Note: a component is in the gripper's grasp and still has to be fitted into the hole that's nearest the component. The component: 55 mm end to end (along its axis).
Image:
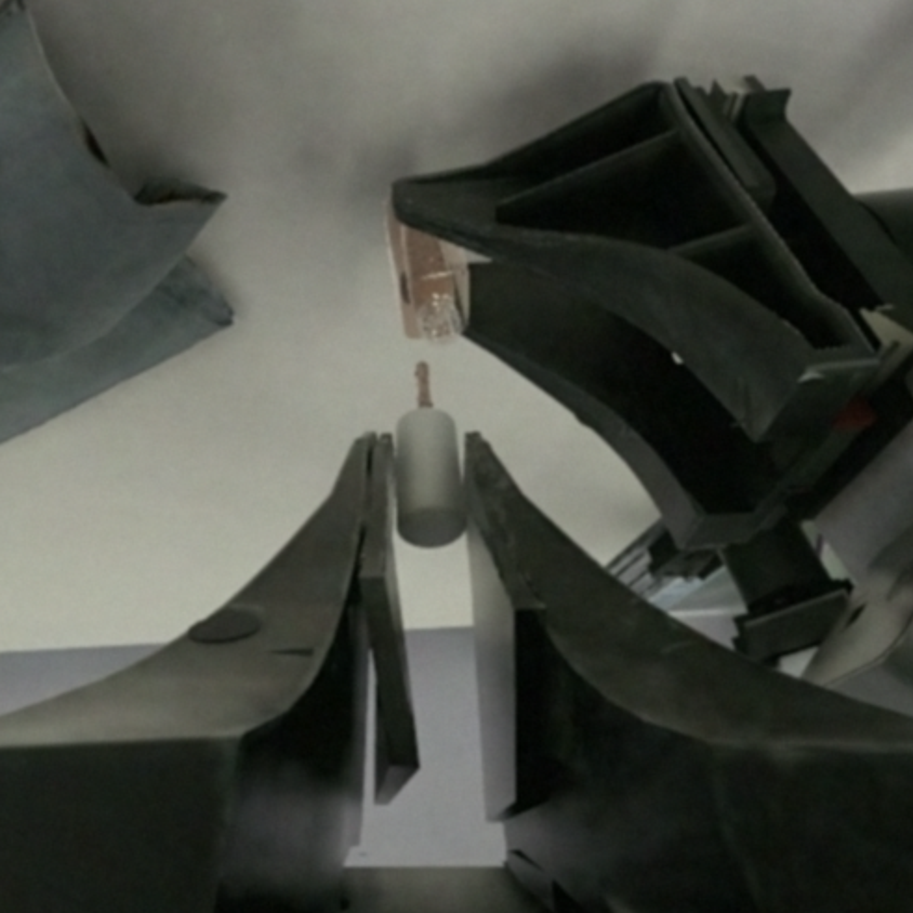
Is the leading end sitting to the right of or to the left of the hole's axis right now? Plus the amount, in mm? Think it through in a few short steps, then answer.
Leading end at (421, 365), hole at (441, 335)
Gap along the axis ≈ 6.4 mm
Pushed straight in, it lands at (418, 348)
Its miss has a component of 25.3 px to the left
Scale that way ≈ 3.63 px/mm
Offset = 25.3 / 3.63 = 7.0 mm
=> 7.0 mm left
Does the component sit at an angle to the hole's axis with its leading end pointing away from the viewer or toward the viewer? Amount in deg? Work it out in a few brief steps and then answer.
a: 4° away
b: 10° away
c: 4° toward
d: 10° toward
If it were straight, the component would be seen about 49° from end-on
It's seen about 39° from end-on
Its rear end leans 49 - 39 = 10° toward the viewer, so its leading end points away from the viewer
=> b
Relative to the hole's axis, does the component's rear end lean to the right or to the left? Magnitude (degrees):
4° left
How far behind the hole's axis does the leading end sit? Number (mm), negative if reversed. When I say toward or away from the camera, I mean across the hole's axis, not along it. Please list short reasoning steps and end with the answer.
Leading end at (421, 365), hole at (441, 335)
Gap along the axis ≈ 6.4 mm
Pushed straight in, it lands at (418, 348)
Its miss has a component of 8.3 px away from the viewer
Scale that way ≈ 2.49 px/mm
Offset = 8.3 / 2.49 = 3.3 mm
=> 3.3
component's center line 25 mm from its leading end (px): (425, 430)
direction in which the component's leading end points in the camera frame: [-0.04, -0.68, 0.74]
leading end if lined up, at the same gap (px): (445, 352)
